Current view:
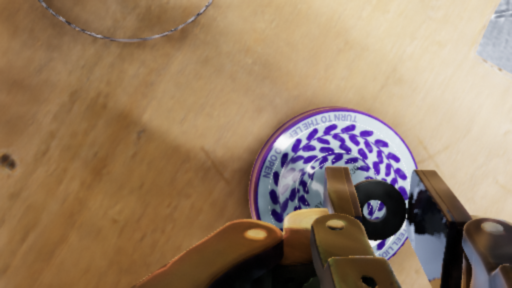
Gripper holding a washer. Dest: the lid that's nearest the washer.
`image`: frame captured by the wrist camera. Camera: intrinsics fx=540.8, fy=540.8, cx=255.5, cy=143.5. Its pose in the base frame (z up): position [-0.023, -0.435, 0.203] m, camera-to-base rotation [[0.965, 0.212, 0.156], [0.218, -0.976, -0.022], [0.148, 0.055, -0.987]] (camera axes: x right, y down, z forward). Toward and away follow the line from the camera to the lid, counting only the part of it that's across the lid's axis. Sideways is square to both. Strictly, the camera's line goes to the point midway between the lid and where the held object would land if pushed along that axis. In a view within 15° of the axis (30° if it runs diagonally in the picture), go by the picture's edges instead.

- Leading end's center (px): (373,208)
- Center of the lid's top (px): (338,194)
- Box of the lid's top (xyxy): [272, 127, 401, 260]
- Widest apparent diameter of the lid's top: 135 px
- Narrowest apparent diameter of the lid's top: 128 px
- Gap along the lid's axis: 34 mm
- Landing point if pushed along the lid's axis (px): (340,193)
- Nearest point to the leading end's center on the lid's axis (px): (371,210)

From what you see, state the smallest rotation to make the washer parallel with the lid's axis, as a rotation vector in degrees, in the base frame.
[-9, 9, 0]

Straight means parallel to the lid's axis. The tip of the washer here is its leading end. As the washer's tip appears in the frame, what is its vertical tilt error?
Tip tilted up

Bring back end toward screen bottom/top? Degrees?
Toward screen top, 11°

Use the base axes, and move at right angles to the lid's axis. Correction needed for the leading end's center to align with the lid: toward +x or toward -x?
-x

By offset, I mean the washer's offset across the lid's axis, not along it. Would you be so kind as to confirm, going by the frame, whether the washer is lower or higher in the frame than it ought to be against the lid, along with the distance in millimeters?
Higher, 1 mm

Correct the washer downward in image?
Yes

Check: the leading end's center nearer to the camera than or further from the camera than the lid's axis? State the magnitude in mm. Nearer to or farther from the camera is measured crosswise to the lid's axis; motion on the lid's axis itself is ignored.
1 mm further

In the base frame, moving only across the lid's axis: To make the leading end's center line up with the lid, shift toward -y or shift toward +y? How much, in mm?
1 mm -y

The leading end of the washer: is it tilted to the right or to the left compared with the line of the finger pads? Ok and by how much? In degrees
Unclear from this view: somewhere between 9° left and 22° right. A closer look or another angle would help.

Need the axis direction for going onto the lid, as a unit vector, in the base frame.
[0.00, 0.00, -1.00]
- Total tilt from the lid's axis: 13°
